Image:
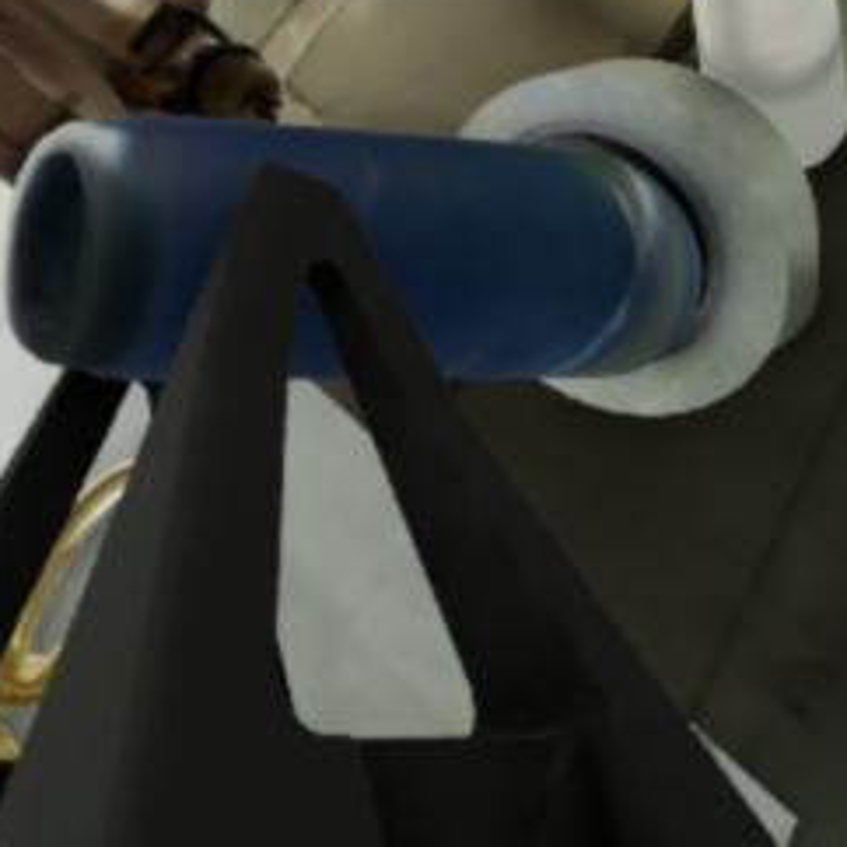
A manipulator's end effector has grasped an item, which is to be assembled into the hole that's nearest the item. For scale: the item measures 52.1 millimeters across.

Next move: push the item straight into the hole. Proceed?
No. Swing the item's back end 10° right and 14° down in the image, pivoting on its leading end. Shift the item 7 mm left. Then slide it straight in.
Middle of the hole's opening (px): [587, 240]
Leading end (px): [603, 258]
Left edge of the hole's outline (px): [487, 216]
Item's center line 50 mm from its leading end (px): [482, 253]
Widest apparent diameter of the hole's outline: 243 px
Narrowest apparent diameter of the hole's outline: 195 px
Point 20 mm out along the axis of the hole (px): [557, 261]
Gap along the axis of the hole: 7 mm
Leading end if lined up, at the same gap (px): [577, 247]
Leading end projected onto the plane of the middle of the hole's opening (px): [613, 250]
